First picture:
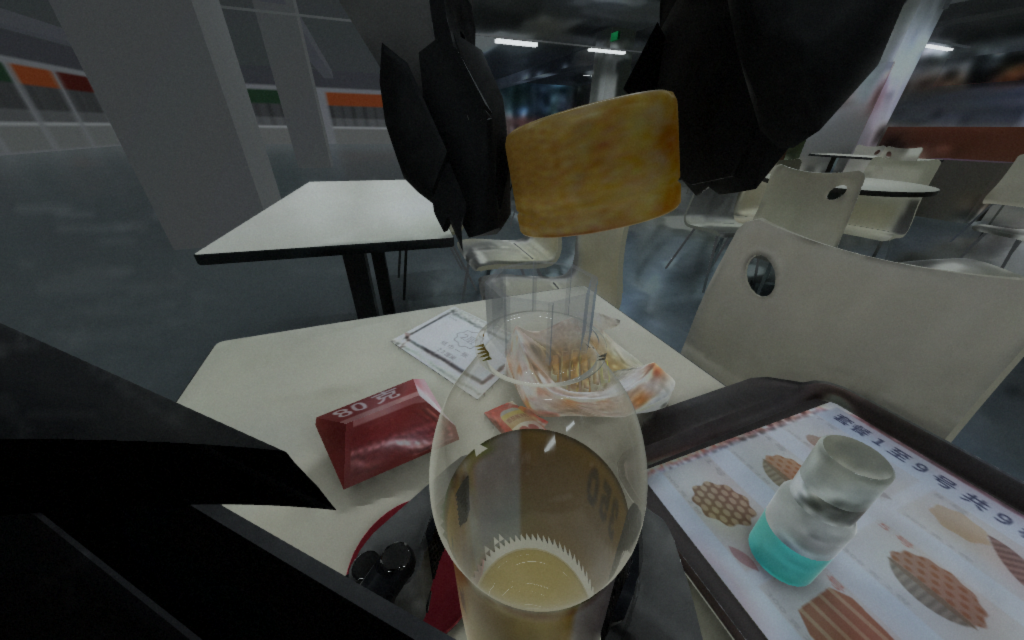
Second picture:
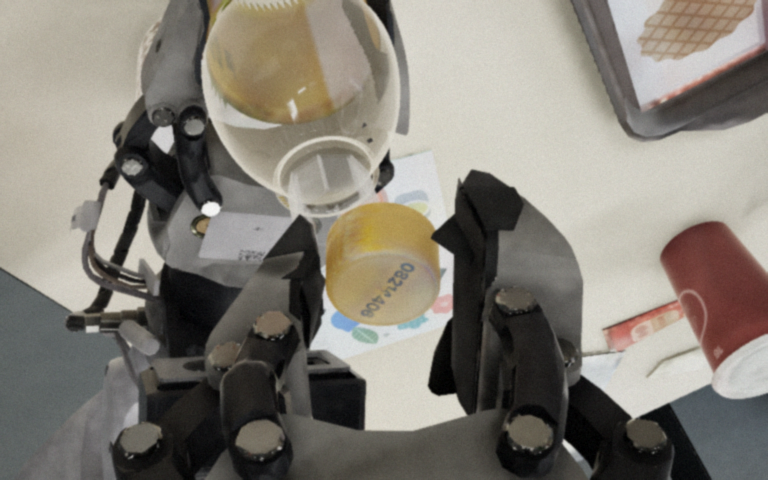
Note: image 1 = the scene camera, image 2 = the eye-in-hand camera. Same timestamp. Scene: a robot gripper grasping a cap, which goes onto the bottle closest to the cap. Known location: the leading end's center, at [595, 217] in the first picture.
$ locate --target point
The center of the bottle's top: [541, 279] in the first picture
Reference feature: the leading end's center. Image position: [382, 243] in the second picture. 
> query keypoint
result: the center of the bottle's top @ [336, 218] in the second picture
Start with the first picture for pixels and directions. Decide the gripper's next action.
Tilt the cap's rear end 13° to the right and 4° nearer to the camera, pivoting on its leading end. Move the cap 9.6 mm to the left and 2.0 mm nearer to the camera. Then push it straight on.
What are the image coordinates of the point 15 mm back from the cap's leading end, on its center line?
[585, 129]
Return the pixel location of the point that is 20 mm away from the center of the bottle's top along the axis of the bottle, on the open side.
[546, 175]
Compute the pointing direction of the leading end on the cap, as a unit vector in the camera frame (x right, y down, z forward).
[0.21, 0.89, 0.40]
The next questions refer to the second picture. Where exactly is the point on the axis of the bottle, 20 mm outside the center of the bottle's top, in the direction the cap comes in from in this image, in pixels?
[352, 274]
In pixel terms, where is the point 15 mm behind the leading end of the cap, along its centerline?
[383, 285]
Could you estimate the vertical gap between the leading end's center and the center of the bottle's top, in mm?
12.6 mm
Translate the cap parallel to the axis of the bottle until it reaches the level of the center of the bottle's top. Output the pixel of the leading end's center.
[371, 208]
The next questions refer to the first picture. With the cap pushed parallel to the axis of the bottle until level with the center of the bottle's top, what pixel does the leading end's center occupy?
[588, 278]
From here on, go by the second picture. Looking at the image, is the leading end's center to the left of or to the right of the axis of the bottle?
right
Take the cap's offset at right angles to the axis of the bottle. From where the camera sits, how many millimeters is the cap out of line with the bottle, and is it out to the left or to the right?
9.8 mm, to the right
